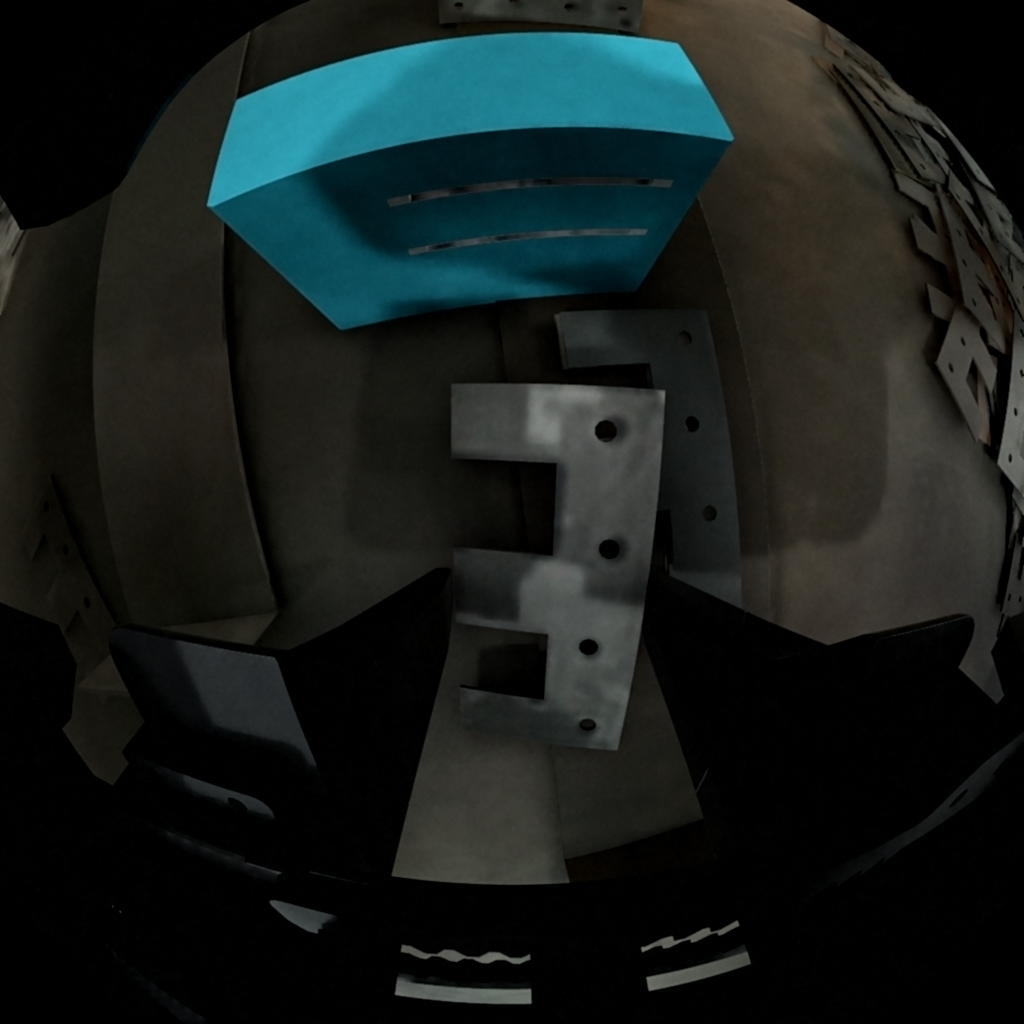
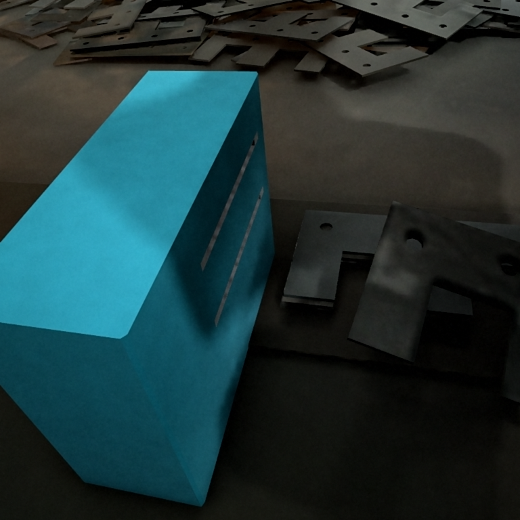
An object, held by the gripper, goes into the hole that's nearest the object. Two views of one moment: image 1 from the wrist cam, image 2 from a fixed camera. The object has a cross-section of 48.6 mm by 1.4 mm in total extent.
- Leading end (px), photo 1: [555, 384]
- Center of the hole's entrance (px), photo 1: [530, 235]
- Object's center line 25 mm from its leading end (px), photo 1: [552, 493]
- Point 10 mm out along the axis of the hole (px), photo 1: [536, 269]
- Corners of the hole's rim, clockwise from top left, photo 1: [426, 246], [630, 229], [628, 234], [427, 251]
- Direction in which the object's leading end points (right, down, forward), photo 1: [0.02, -0.96, -0.26]
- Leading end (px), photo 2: [371, 264]
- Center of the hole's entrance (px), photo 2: [242, 246]
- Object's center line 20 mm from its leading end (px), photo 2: [440, 288]
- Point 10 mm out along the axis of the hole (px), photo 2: [275, 249]
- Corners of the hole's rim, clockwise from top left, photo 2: [260, 193], [260, 199], [220, 313], [219, 307]
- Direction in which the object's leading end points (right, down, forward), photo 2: [-0.93, -0.34, 0.15]
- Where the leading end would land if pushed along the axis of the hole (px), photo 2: [244, 252]
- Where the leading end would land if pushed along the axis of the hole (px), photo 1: [532, 241]

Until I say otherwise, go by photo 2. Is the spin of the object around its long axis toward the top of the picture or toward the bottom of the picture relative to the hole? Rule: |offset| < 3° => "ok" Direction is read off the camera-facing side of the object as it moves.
Down

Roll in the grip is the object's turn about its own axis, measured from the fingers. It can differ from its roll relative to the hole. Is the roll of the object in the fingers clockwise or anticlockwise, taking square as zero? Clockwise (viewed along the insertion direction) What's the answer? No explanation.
Anticlockwise

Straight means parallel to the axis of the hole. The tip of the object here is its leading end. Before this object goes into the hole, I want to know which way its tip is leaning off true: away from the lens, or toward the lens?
Toward the lens

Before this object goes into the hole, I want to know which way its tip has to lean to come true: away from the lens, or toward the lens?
Away from the lens
